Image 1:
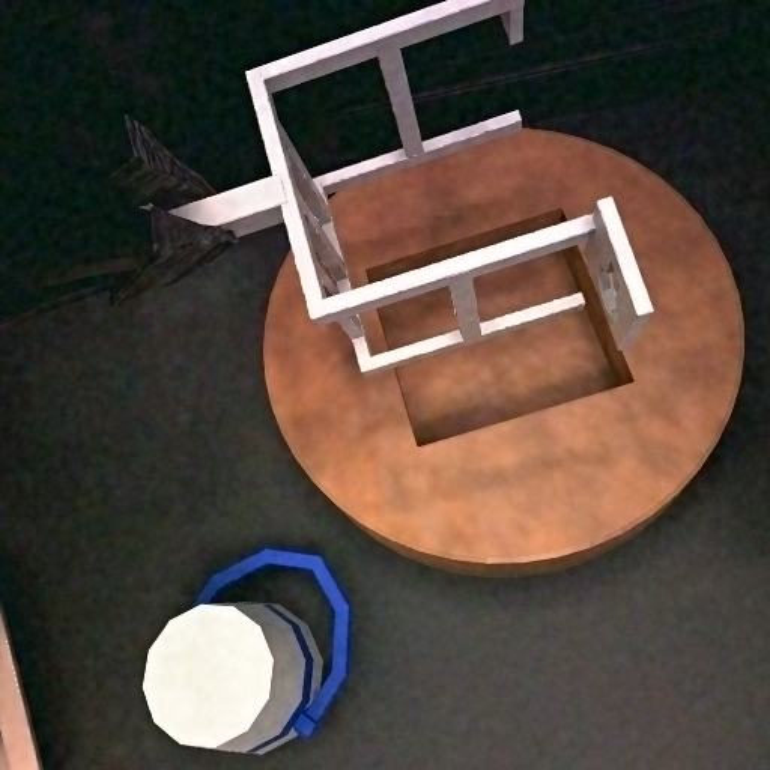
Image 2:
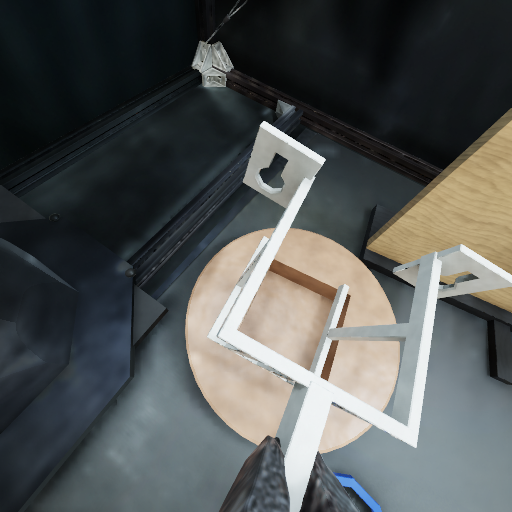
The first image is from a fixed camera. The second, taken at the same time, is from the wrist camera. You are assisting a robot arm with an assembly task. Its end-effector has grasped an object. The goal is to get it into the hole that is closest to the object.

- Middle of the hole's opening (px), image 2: x=296, y=317
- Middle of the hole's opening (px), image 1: x=492, y=322
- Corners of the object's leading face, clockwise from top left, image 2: x=261, y=239, x=343, y=288, x=308, y=394, x=205, y=337
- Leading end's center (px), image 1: x=442, y=246
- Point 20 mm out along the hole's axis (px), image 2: x=304, y=311
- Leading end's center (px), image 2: x=282, y=310
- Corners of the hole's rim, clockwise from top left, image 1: x=364, y=269, x=561, y=207, x=634, y=382, x=417, y=447
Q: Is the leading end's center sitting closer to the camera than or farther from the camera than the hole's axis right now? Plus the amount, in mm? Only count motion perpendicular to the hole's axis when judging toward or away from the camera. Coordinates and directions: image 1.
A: Farther, 13.4 mm
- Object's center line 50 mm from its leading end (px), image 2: x=322, y=297
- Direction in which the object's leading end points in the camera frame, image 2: [-0.25, 0.33, 0.91]
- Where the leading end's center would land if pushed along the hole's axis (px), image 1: x=450, y=294
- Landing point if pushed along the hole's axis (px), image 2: x=272, y=320
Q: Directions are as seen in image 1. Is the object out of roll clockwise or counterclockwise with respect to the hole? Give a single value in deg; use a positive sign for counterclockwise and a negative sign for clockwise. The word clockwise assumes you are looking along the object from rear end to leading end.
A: -1
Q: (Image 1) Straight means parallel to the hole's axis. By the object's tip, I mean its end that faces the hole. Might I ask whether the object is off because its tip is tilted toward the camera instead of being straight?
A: No
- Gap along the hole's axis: 34.1 mm
